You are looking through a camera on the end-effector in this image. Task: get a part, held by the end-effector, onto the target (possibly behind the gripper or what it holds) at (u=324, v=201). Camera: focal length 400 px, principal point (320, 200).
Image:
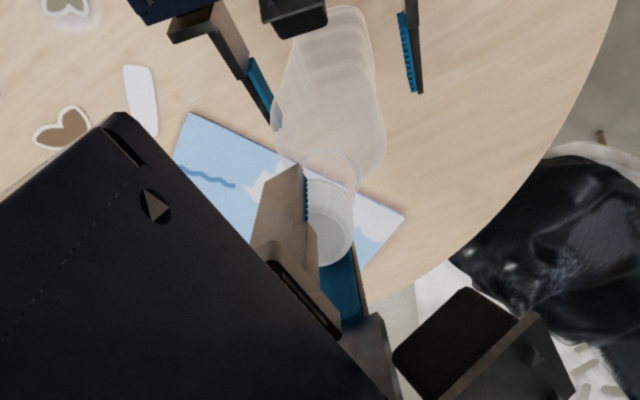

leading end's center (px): (315, 207)
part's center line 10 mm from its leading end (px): (313, 221)
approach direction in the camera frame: [0.05, -0.63, 0.78]
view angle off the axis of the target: 39.0°
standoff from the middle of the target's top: 4.3 mm
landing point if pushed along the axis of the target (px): (315, 201)
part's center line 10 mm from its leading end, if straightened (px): (313, 223)

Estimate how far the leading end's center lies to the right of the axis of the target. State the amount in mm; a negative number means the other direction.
-3.8

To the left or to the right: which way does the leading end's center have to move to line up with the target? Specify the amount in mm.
right, 3.8 mm

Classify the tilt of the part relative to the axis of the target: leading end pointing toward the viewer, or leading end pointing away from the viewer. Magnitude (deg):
away, 5.0°

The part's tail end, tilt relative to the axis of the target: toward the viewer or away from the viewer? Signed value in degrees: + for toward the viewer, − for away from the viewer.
5.0
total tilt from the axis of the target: 5.1°
